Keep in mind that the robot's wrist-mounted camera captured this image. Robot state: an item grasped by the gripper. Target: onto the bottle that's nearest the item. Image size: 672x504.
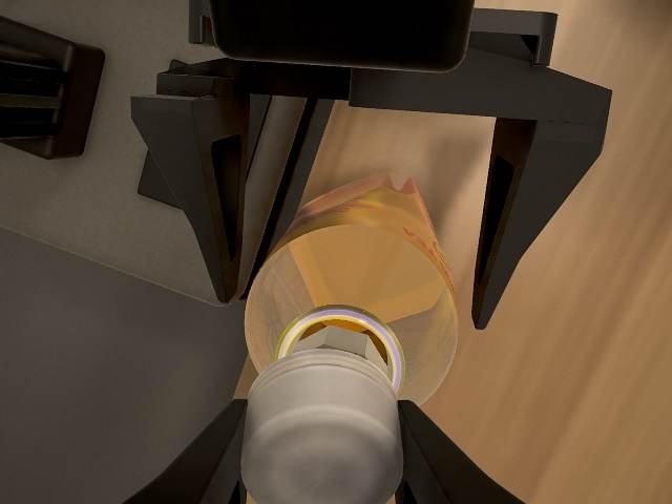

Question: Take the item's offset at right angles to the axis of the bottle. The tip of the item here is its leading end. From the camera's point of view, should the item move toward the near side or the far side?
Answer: Toward the far side.
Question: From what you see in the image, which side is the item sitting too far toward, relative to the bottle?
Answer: The left
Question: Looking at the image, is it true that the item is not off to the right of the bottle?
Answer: Yes
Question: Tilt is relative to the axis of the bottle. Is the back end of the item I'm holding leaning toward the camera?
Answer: No.
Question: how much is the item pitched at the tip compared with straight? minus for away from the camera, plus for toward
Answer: +12°
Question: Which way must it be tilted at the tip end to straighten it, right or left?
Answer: right
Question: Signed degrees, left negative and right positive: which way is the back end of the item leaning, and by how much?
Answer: +11°
